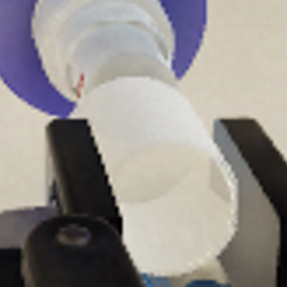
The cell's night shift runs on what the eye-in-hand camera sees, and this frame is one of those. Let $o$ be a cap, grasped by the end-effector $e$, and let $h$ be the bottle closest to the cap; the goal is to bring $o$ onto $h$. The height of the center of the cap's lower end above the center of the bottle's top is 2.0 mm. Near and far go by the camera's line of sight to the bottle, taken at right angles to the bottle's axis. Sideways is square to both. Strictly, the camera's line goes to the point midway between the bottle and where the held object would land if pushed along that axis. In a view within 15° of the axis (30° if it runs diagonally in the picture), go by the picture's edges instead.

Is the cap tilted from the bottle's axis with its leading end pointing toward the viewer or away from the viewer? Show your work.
If it were straight, the cap would be seen about 25° from end-on
It's seen about 21° from end-on
Its back end leans 25 - 21 = 4° toward the viewer, so its leading end points away from the viewer
Answer: away

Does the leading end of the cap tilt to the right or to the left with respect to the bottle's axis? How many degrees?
left, 3 degrees

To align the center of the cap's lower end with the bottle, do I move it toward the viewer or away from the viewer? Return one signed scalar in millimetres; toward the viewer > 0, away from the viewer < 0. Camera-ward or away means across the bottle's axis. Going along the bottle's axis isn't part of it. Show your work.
Leading end at (131, 143), bottle at (132, 100)
Gap along the axis ≈ 2.0 mm
Pushed straight on, it lands at (130, 139)
Its miss has a component of 35.5 px away from the viewer
Scale that way ≈ 5.17 px/mm
Offset = 35.5 / 5.17 = 6.9 mm
Answer: +6.9

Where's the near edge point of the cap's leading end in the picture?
(106, 82)

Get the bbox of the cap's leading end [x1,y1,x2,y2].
[63, 76, 200, 208]

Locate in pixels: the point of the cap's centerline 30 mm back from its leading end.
(166, 206)

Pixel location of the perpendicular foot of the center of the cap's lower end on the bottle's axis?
(133, 104)

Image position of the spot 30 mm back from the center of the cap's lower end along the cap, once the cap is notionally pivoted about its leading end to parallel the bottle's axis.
(163, 223)
